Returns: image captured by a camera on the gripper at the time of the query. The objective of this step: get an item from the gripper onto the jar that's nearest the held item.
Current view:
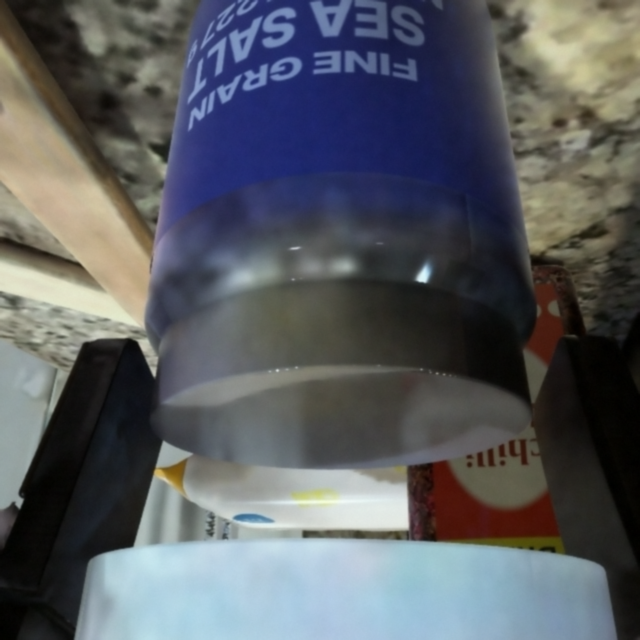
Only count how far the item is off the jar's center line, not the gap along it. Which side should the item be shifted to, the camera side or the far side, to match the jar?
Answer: The far side, 2.9 mm.
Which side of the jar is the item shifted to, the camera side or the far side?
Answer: The camera side, 2.9 mm.
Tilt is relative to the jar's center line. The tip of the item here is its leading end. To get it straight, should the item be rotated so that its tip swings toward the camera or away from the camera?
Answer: Toward the camera
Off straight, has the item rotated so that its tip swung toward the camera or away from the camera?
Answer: Away from the camera
